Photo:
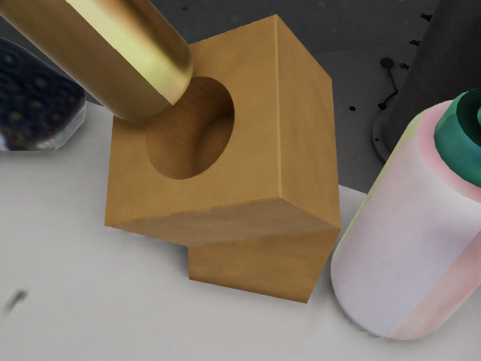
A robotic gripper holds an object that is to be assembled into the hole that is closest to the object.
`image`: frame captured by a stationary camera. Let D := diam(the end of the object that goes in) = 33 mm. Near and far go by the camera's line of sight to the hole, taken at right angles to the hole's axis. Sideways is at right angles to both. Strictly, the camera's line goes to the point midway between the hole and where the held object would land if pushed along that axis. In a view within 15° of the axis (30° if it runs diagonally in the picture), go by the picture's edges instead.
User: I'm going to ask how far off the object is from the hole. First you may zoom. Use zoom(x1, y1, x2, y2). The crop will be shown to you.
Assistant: zoom(60, 0, 320, 260)
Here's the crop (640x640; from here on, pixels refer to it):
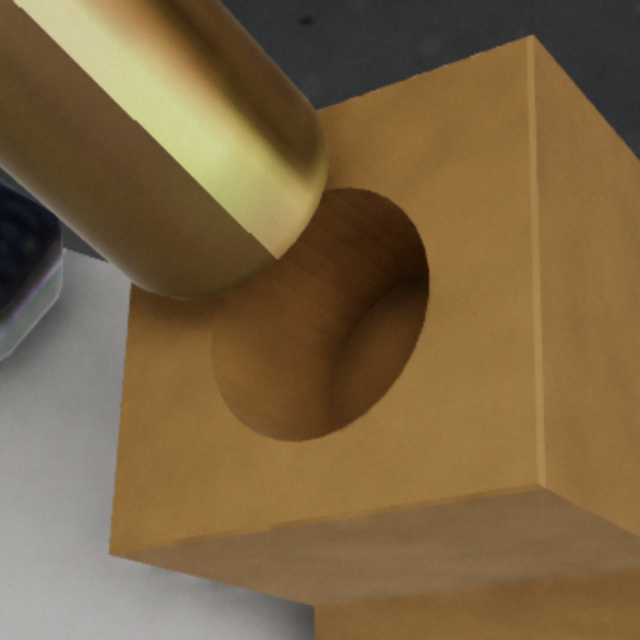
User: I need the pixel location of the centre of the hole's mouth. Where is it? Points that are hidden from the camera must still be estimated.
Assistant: (314, 312)
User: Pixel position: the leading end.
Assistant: (227, 198)
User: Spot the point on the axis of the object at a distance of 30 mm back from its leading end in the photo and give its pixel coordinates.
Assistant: (76, 44)
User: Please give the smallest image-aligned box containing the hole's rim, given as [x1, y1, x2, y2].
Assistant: [211, 188, 429, 441]
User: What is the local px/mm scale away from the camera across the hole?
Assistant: 5.8
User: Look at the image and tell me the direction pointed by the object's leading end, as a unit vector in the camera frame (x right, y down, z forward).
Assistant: [0.43, 0.42, 0.80]
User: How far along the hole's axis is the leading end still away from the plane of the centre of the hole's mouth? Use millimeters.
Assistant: 5.5 mm
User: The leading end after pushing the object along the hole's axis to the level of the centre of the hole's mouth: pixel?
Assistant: (253, 216)
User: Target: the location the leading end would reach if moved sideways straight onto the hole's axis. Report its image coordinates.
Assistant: (288, 296)
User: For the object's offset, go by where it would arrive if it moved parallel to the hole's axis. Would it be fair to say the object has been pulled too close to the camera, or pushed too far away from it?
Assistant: pushed
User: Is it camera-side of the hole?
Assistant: No.
